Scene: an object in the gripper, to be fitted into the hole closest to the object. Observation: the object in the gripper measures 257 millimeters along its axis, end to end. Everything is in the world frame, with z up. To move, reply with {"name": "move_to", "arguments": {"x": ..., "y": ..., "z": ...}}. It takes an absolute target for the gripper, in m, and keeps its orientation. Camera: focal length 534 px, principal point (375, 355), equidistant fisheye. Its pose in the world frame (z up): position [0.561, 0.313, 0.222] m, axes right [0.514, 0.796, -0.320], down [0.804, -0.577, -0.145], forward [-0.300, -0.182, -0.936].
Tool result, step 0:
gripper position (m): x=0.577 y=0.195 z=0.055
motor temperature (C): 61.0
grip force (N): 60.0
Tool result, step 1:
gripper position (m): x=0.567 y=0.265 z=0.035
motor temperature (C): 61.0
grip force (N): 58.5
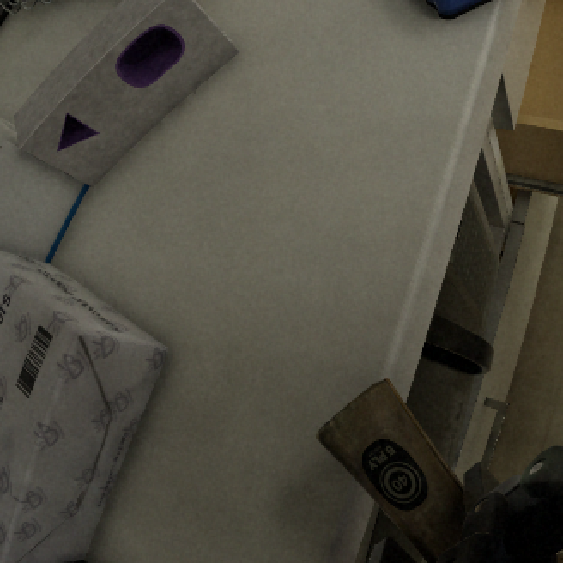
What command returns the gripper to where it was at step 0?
{"name": "move_to", "arguments": {"x": 0.577, "y": 0.195, "z": 0.055}}
